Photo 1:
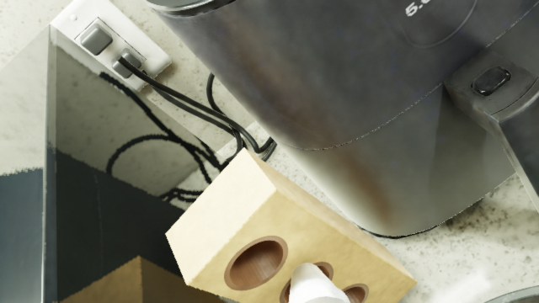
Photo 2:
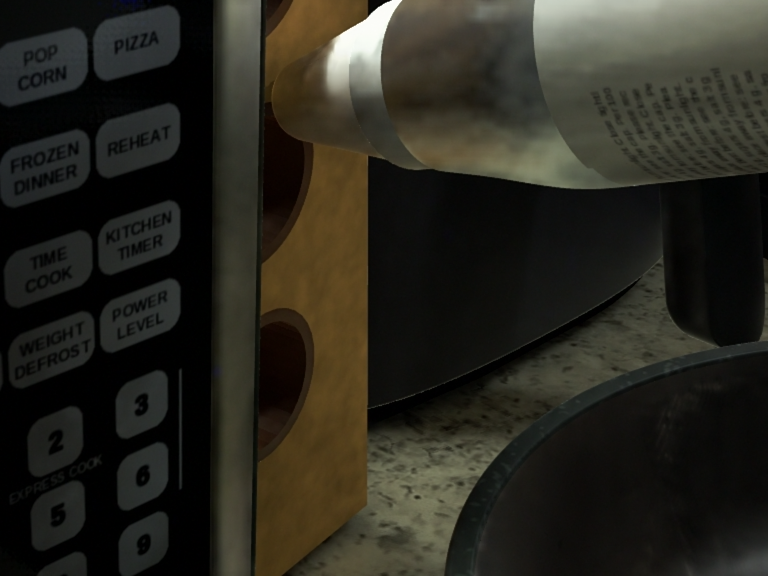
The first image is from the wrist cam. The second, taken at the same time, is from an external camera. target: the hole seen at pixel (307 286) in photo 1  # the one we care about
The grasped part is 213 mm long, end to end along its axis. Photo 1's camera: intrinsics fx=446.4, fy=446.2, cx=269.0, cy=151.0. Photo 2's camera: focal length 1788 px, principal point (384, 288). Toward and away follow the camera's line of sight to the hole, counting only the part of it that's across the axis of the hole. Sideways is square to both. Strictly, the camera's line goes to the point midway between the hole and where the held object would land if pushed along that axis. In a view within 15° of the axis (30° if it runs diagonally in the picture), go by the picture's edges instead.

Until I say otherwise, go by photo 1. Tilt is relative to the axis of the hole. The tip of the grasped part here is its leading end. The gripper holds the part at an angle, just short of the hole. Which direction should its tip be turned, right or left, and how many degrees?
Left, 10.5 degrees
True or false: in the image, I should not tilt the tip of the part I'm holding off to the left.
False
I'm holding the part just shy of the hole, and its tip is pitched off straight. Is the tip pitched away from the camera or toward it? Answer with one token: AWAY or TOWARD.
AWAY
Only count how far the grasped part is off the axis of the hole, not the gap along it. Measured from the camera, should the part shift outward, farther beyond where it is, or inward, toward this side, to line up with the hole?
Outward
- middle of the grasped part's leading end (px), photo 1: (305, 272)
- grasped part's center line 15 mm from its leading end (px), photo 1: (310, 287)
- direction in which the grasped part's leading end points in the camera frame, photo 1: [-0.13, -0.36, 0.92]
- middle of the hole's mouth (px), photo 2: (256, 187)
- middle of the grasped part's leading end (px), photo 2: (295, 101)
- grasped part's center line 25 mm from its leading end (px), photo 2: (372, 89)
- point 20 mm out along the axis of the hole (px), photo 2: (325, 210)
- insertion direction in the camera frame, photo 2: [-0.81, -0.29, 0.50]
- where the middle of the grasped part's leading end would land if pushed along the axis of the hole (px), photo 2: (281, 97)
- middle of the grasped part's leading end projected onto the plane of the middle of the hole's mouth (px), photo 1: (301, 268)
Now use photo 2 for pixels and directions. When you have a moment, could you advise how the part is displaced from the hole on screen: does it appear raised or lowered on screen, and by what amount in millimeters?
Raised, 21.3 mm
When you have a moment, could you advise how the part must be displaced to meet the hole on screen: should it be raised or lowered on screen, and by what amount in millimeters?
Lowered, 21.3 mm
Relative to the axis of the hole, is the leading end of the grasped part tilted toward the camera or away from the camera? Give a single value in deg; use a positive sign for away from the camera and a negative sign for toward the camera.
15.5
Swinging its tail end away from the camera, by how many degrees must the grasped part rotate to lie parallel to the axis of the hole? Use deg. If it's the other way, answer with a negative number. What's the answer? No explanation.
15.5
